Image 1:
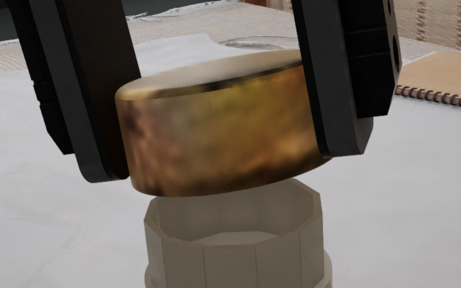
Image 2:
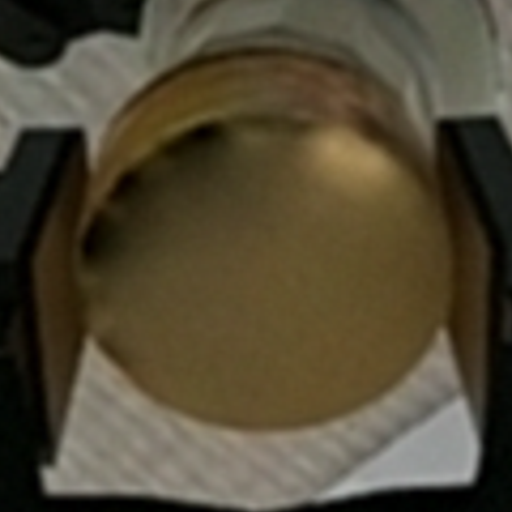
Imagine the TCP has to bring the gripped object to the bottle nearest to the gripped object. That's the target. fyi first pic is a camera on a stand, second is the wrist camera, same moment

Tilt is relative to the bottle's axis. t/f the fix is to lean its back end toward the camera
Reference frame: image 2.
true
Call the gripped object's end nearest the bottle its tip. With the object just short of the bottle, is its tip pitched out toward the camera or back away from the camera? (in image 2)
Out toward the camera
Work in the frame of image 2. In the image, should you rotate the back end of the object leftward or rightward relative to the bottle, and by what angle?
Leftward, 10°
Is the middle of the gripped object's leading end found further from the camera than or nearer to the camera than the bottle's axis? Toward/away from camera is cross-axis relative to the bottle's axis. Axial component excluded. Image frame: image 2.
further
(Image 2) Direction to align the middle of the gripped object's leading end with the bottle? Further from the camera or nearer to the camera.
nearer
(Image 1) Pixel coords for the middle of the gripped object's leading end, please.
(236, 163)
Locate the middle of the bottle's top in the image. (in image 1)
(233, 206)
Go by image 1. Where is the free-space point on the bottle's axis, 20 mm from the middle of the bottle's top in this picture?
(225, 108)
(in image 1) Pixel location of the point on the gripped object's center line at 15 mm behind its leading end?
(221, 87)
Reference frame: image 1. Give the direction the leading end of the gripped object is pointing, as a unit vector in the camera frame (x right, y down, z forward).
[0.18, 0.96, 0.21]
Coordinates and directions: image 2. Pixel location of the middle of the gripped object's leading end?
(263, 205)
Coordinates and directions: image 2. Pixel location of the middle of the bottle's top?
(276, 162)
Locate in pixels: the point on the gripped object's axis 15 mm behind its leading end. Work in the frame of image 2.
(263, 273)
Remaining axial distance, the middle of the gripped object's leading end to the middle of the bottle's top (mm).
8 mm
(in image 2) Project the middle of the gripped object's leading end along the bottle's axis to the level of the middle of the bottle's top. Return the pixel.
(273, 180)
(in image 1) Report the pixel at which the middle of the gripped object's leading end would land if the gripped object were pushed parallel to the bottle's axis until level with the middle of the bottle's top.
(238, 201)
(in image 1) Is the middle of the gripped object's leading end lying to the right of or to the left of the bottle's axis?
right
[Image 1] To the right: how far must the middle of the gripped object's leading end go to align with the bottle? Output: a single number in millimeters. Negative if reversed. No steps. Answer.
-1
